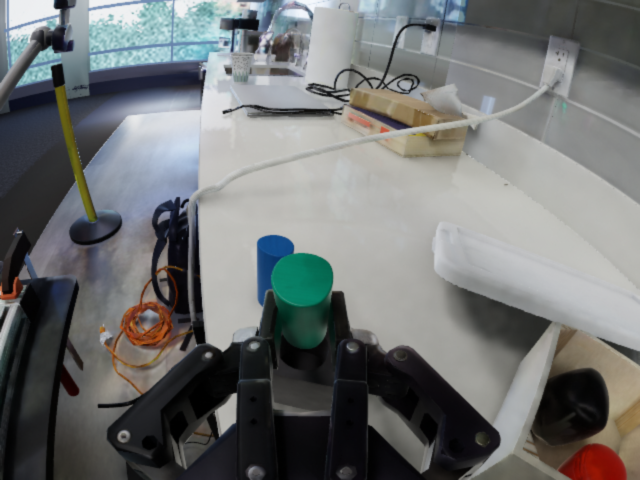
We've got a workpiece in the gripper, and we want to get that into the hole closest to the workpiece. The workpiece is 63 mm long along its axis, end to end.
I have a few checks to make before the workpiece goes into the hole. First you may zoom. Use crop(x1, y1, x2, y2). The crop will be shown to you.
crop(170, 160, 390, 380)
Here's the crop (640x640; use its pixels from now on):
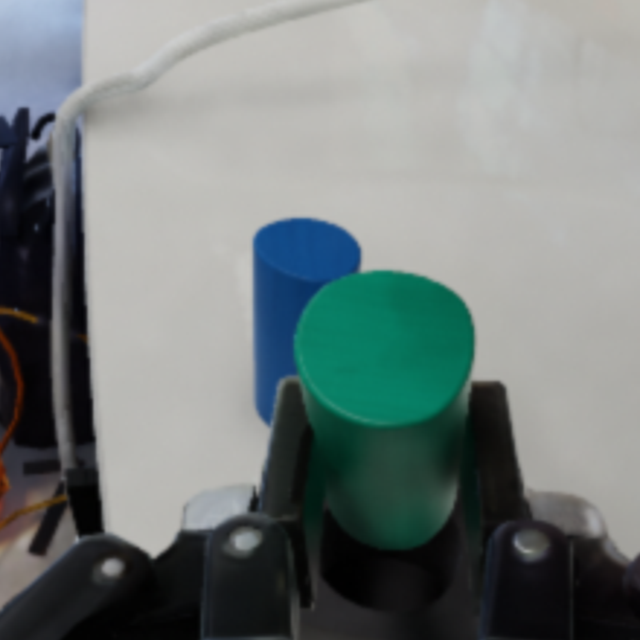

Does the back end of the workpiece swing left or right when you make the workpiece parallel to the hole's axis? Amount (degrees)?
3° right

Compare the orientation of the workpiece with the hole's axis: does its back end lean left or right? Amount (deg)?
3° left

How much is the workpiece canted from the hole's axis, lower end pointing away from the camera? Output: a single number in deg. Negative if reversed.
20

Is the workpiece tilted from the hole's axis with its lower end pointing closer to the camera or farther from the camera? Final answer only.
farther

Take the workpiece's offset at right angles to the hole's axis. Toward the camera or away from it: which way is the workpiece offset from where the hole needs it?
Away

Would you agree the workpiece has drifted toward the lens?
No
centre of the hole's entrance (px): (388, 547)
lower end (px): (392, 487)
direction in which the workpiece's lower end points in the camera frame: [-0.02, 0.58, 0.82]
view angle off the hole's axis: 36°
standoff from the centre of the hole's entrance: 15.8 mm
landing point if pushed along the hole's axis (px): (386, 532)
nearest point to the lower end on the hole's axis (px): (394, 502)
